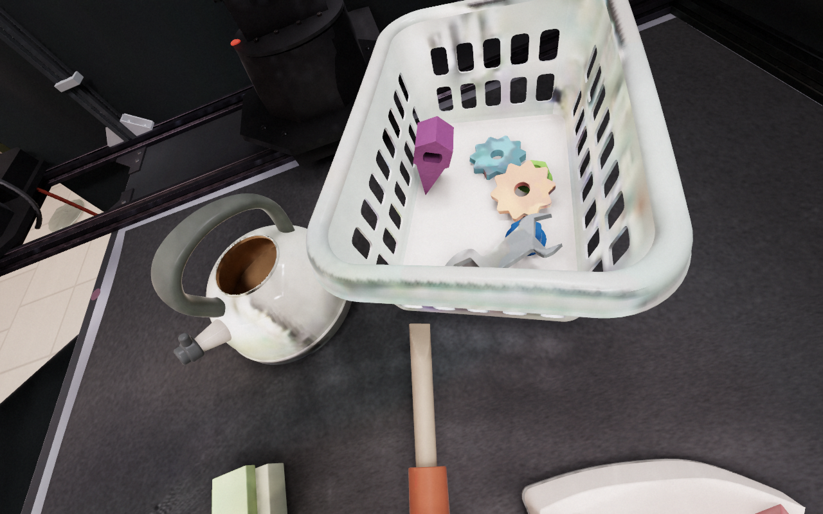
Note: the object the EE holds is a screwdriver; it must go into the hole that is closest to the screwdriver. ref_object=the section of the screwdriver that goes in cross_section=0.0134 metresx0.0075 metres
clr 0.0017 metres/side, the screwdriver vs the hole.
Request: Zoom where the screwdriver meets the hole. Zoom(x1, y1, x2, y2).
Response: zoom(230, 84, 660, 514)
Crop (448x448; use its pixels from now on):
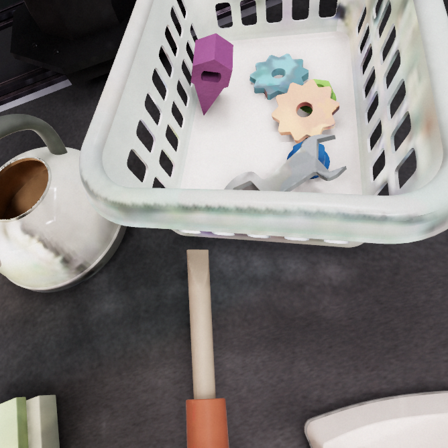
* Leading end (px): [197, 250]
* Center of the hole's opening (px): [211, 76]
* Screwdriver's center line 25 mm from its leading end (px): [199, 291]
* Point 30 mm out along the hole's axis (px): [208, 104]
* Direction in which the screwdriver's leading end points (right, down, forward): [-0.03, -0.85, 0.53]
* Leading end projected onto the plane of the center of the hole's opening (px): [210, 74]
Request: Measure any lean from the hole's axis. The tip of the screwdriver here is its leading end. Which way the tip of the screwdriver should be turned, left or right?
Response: It should be turned to the right.
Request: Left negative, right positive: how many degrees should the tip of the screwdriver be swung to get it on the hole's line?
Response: 7°
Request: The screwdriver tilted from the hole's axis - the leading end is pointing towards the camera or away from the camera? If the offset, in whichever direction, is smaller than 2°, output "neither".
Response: Away
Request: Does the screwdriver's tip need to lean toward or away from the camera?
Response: It needs to lean toward the camera.
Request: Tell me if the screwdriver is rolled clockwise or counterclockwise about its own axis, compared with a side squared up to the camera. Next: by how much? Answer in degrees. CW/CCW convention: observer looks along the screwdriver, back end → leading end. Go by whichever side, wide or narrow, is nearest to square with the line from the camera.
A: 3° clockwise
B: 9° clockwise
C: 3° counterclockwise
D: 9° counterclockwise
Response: B
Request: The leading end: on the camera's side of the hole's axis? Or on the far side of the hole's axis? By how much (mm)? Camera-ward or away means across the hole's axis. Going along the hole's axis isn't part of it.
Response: 2.0 mm to the camera's side
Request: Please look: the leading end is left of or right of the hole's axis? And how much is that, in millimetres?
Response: 0.4 mm left
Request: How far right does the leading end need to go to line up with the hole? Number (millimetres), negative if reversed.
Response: 0.4
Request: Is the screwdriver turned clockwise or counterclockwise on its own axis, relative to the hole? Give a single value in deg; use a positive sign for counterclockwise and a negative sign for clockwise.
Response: -2
